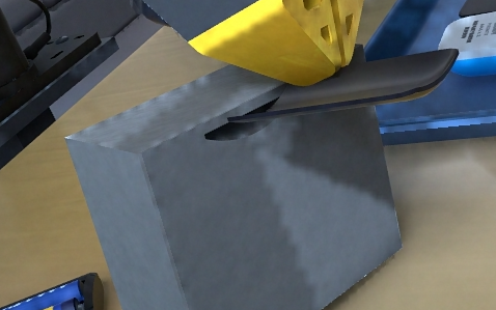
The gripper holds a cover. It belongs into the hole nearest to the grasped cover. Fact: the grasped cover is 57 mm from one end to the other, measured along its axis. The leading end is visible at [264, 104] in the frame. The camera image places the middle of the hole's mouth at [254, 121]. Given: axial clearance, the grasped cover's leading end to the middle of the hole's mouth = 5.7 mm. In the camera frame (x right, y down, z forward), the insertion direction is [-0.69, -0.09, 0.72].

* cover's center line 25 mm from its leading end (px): [336, 93]
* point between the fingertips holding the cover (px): [329, 74]
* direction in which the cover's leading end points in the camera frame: [-0.82, 0.11, 0.56]
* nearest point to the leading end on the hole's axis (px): [266, 123]
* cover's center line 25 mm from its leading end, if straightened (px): [324, 111]
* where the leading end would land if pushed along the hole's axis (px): [251, 103]
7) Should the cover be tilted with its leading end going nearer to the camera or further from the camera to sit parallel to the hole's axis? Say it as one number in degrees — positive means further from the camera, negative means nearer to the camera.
11.3
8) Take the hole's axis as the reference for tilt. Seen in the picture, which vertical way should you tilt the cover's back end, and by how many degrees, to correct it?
Down, 12.7°
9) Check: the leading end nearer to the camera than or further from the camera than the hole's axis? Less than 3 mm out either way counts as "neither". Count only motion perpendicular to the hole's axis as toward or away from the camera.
neither
